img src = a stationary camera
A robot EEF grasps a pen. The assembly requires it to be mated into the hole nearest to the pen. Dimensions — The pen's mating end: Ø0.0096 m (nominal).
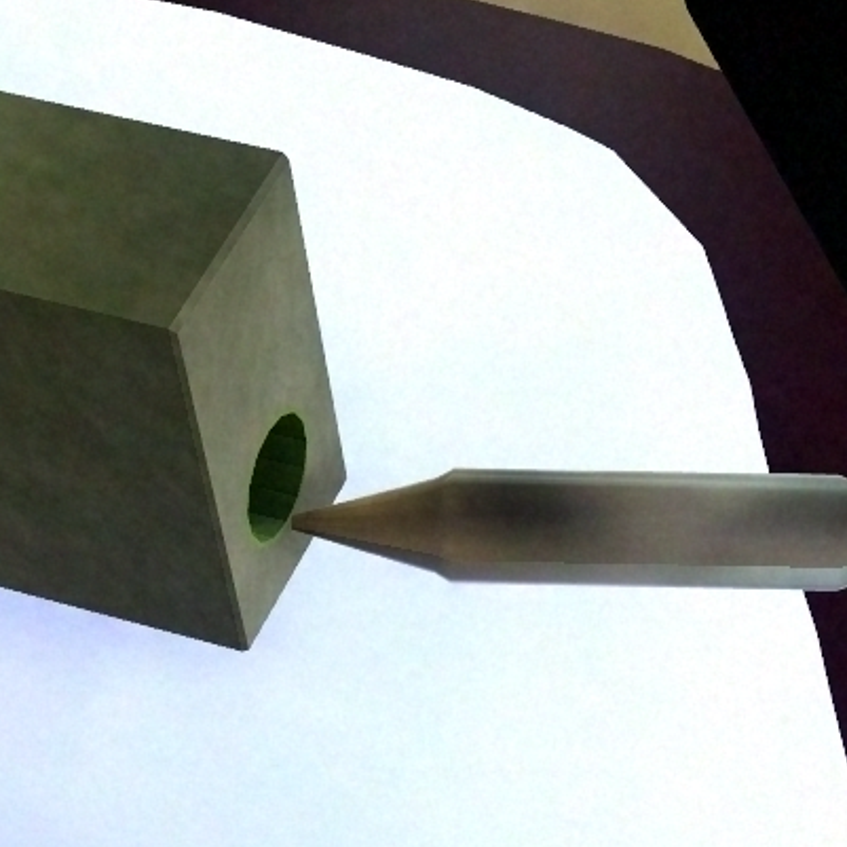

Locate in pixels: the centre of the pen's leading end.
(291, 522)

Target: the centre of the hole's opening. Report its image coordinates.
(277, 477)

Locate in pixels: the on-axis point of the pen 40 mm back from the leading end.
(775, 531)

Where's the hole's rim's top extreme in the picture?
(294, 412)

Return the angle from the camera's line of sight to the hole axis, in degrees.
68 degrees

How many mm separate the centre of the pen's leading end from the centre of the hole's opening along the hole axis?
1 mm

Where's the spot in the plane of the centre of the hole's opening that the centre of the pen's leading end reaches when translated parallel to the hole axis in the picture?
(279, 519)

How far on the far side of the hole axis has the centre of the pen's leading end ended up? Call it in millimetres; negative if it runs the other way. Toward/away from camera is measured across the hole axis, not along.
3

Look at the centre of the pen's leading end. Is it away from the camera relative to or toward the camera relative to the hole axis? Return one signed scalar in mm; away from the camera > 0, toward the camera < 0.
3

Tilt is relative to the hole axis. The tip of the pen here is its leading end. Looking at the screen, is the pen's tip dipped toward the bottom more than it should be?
Yes

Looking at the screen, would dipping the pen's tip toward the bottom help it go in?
No

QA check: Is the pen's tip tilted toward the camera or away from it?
The tip is tilted 16° toward the camera.

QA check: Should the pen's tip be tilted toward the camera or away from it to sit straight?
The tip should be tilted 16° away from the camera.
